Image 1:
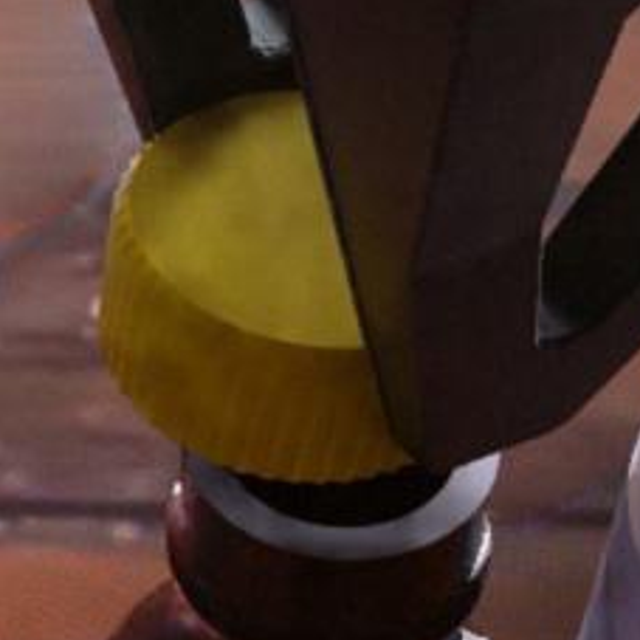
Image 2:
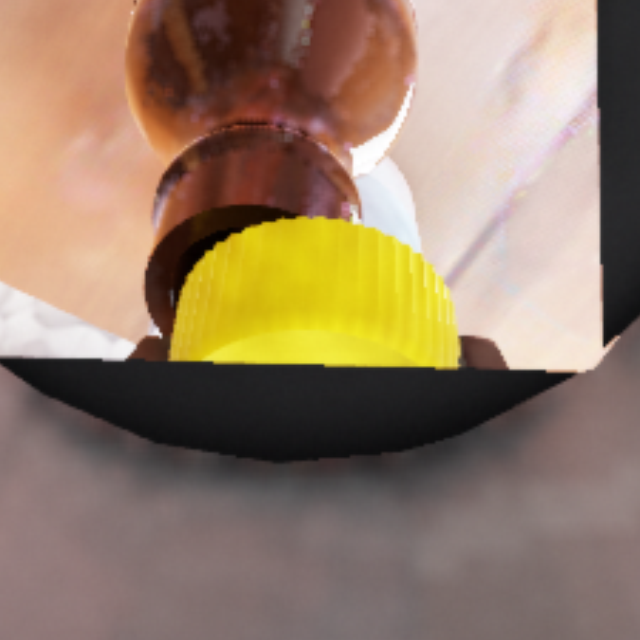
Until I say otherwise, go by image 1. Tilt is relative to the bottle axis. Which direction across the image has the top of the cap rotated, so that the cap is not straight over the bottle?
Right
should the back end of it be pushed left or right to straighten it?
left
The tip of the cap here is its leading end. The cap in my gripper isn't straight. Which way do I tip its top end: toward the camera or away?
Toward the camera.
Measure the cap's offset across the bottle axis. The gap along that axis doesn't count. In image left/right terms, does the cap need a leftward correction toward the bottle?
No
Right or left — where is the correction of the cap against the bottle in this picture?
Right
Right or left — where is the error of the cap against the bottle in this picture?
Left
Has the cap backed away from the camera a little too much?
Yes
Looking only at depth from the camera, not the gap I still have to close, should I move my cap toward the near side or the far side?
Toward the near side.
